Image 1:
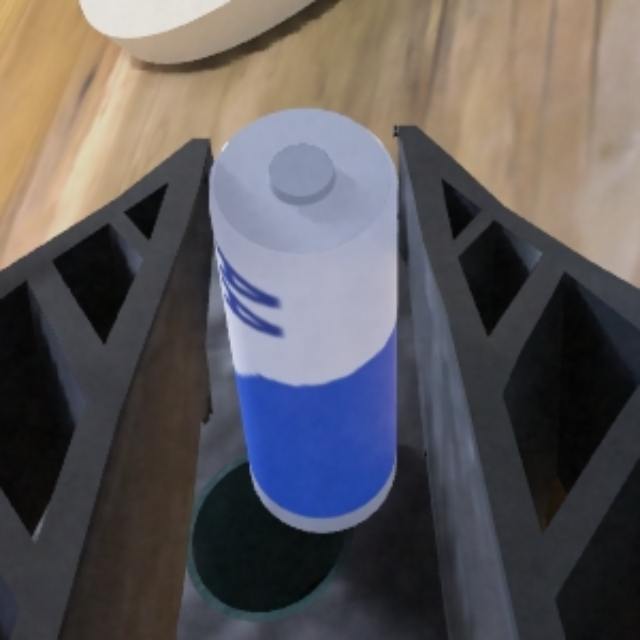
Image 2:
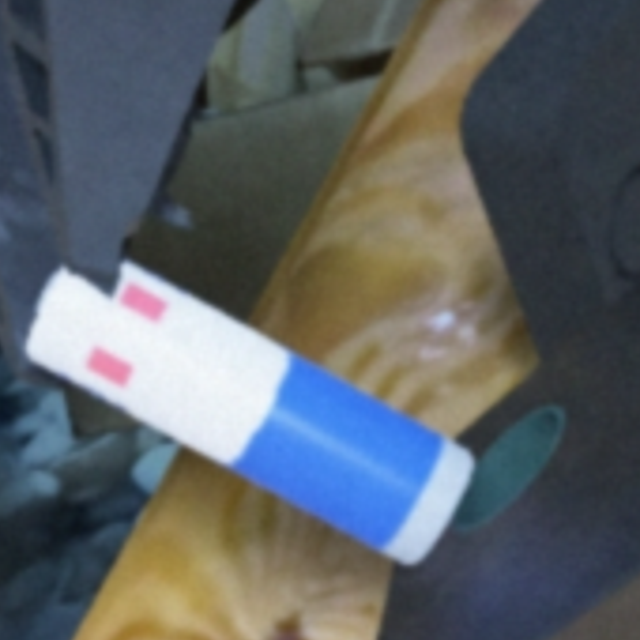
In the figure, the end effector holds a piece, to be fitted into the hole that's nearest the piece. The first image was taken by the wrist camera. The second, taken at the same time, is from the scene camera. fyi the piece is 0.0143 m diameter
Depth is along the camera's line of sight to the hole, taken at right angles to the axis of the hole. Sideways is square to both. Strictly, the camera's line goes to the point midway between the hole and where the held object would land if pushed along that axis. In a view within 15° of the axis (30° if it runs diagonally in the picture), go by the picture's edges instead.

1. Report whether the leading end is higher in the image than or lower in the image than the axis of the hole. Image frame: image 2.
lower
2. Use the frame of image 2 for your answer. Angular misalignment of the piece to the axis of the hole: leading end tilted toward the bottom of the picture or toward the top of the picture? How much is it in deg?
up, 11°
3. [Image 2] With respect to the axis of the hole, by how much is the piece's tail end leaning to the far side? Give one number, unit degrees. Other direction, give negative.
9
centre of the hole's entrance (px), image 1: (268, 530)
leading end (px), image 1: (323, 465)
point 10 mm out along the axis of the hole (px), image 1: (235, 487)
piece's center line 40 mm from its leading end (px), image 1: (306, 243)
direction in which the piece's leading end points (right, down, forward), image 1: [0.04, 0.67, 0.74]
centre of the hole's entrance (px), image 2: (505, 468)
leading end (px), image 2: (444, 512)
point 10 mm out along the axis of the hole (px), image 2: (440, 411)
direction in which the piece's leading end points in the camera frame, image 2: [0.88, 0.47, 0.09]
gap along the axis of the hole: 2.2 mm
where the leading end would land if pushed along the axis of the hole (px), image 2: (458, 524)
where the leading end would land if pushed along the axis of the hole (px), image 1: (329, 475)
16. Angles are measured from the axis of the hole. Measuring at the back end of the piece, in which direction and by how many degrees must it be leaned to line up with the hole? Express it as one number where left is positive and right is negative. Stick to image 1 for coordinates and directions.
+14°
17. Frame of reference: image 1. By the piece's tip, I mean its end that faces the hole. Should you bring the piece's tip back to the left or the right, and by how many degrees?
The right, 14°
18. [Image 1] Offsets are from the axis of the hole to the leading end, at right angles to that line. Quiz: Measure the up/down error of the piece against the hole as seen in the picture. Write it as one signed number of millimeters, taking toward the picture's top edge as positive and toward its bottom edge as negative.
+4.9 mm
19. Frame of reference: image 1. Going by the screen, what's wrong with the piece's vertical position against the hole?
It's high
